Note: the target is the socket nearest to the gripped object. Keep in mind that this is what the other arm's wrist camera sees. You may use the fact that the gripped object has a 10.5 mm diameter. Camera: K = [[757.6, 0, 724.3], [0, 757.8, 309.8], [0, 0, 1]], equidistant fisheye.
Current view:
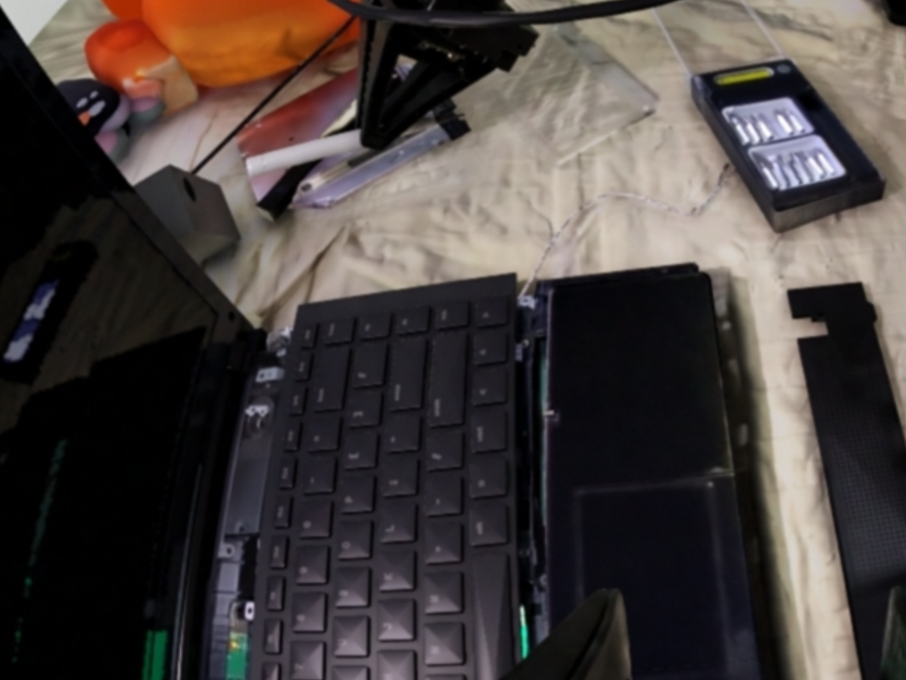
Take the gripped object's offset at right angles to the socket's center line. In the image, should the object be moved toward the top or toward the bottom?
Top

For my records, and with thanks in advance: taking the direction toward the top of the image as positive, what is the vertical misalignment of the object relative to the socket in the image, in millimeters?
-5.2 mm

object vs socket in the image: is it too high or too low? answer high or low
low

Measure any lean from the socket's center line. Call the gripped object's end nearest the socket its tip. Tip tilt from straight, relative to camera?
11.1° toward the camera.

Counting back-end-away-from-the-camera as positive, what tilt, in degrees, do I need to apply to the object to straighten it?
-11.1 degrees

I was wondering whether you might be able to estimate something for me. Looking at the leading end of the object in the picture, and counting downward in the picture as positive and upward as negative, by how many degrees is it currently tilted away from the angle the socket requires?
-12.2°

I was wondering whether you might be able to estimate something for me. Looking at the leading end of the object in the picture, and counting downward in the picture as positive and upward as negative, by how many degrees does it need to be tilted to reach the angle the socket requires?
+12.2°
